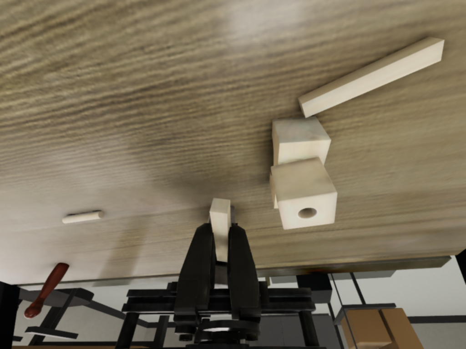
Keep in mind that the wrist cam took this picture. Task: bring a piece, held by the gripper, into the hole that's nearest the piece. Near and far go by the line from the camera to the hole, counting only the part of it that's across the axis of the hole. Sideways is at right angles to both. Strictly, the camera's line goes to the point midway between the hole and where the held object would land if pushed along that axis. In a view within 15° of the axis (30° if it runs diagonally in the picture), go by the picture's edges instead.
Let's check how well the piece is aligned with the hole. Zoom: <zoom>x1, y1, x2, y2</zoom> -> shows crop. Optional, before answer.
<zoom>170, 200, 270, 300</zoom>
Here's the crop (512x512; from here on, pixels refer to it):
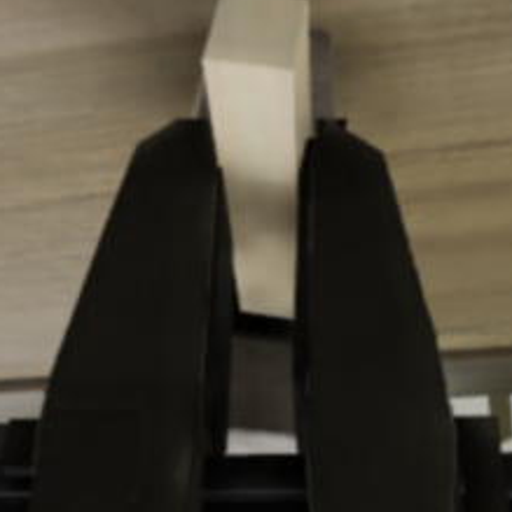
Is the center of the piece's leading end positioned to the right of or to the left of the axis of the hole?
Right
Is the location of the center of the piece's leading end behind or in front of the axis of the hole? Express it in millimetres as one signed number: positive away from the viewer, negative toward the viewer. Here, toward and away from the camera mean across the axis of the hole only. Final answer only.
1.5
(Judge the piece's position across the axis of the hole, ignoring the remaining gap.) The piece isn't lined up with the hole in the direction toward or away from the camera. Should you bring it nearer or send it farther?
Nearer
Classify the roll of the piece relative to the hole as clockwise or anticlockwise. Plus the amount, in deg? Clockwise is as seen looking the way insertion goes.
7° clockwise
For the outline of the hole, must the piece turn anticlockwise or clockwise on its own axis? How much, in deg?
7° anticlockwise
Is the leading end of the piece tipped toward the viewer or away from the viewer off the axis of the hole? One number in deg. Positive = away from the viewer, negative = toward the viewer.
7
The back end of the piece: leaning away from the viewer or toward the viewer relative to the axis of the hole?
Toward
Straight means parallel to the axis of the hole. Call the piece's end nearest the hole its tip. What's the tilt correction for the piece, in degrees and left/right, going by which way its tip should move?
12° left
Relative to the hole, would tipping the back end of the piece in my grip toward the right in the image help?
Yes
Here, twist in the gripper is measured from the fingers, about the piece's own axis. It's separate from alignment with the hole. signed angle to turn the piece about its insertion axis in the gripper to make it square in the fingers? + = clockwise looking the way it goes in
-9°
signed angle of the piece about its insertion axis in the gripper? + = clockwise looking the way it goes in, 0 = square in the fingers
+9°
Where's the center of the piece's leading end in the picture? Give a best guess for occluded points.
(277, 284)
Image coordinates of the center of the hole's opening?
(255, 295)
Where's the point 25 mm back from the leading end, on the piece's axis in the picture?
(271, 212)
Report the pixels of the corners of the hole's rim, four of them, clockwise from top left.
(223, 256), (292, 265), (289, 337), (216, 328)
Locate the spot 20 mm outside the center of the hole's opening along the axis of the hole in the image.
(281, 239)
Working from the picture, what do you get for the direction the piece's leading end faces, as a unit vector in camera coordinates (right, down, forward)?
[0.00, 0.71, 0.70]
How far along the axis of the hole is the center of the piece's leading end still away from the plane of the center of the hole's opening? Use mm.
3.8 mm
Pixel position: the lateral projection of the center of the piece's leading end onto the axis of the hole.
(260, 285)
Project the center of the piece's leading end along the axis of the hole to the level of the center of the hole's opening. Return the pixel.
(272, 294)
